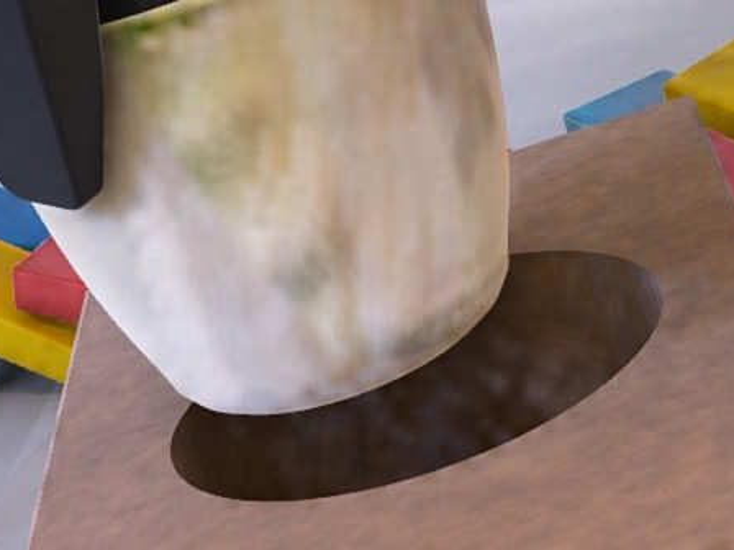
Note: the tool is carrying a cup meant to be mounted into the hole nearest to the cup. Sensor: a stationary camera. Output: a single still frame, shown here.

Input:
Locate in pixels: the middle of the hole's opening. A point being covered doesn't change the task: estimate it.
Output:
(413, 368)
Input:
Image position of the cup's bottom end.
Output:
(349, 346)
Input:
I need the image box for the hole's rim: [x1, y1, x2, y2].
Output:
[171, 251, 662, 501]
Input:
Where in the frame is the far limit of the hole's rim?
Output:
(381, 287)
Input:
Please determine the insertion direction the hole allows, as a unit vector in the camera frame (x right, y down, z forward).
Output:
[0.32, 0.86, 0.39]
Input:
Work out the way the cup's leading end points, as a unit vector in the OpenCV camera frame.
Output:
[0.33, 0.86, 0.38]
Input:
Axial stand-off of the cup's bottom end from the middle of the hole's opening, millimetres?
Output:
2 mm
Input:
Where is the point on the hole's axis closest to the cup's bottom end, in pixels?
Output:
(407, 353)
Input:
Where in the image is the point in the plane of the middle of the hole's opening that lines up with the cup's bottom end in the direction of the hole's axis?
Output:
(354, 360)
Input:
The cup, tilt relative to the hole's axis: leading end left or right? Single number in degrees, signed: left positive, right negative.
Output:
-0.7
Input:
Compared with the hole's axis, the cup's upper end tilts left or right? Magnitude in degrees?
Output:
0.7° left
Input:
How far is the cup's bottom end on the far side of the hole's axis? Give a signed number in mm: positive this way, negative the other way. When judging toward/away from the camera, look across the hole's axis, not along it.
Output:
9
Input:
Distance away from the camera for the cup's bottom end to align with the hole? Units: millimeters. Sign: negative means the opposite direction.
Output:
-9
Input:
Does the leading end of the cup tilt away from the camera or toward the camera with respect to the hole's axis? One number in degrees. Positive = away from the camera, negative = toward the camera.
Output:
-0.6
